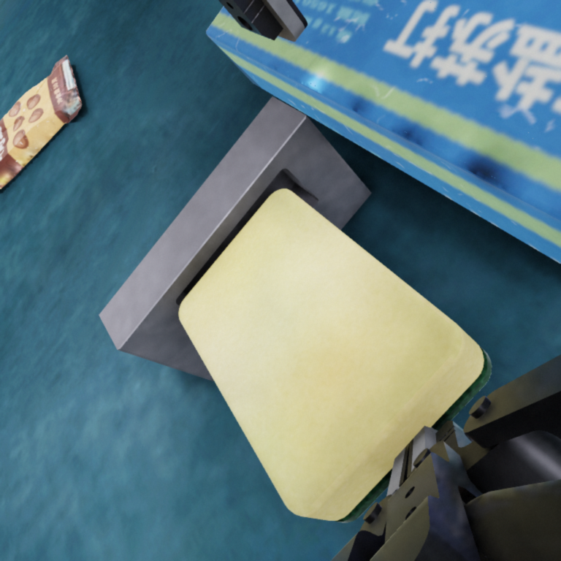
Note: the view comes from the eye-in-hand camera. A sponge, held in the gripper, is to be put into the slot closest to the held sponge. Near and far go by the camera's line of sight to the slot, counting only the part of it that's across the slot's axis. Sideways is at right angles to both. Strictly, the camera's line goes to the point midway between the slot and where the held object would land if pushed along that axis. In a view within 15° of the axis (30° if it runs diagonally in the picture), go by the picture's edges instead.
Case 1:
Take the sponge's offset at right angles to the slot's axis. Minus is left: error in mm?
-5 mm
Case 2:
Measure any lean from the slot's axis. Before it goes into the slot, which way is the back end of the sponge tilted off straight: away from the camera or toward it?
The back end is tilted 5° toward the camera.
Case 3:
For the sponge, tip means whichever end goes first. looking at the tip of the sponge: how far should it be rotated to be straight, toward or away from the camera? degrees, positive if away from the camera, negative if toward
-5°
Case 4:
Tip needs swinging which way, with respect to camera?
Toward the camera.
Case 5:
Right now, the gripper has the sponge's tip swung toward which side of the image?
Right
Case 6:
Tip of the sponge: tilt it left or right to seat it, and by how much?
Left by 2°
